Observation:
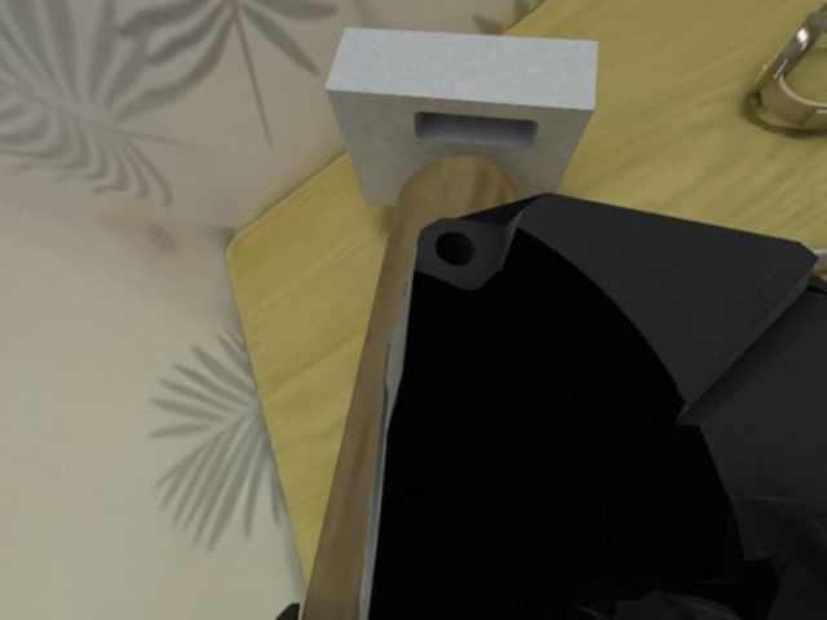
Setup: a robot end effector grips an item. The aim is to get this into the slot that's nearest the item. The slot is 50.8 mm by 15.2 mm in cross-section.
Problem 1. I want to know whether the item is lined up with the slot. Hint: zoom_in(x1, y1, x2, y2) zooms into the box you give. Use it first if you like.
zoom_in(390, 70, 630, 310)
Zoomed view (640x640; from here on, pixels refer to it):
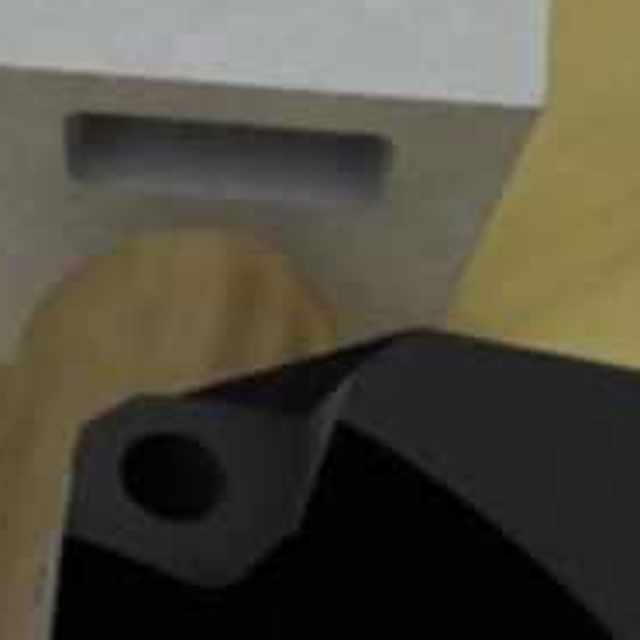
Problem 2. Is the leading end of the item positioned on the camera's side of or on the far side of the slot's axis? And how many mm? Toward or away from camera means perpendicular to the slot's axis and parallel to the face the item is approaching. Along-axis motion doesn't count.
far side, 7 mm
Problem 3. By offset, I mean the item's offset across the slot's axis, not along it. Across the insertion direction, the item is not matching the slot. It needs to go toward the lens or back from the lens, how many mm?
Toward the lens, 7 mm.
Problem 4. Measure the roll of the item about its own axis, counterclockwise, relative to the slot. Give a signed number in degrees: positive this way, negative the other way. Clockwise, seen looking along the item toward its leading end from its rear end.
2
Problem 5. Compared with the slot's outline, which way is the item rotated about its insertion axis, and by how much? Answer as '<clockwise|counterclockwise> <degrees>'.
counterclockwise 2
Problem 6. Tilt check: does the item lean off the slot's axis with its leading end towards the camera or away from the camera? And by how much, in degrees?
0 deg
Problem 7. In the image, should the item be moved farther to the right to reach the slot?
Yes
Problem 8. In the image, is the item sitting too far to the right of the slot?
No
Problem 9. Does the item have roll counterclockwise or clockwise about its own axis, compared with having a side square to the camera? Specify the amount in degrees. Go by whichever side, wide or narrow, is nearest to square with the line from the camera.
counterclockwise, 6 deg
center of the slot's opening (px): (223, 162)
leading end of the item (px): (200, 253)
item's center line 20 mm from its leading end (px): (182, 359)
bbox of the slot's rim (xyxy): [61, 109, 400, 212]
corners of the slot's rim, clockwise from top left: (61, 109), (400, 137), (377, 212), (68, 183)
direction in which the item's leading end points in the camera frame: [0.18, -0.94, 0.30]
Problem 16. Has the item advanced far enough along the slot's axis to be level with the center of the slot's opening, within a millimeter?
no
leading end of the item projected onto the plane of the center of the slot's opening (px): (210, 194)
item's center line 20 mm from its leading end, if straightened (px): (182, 359)
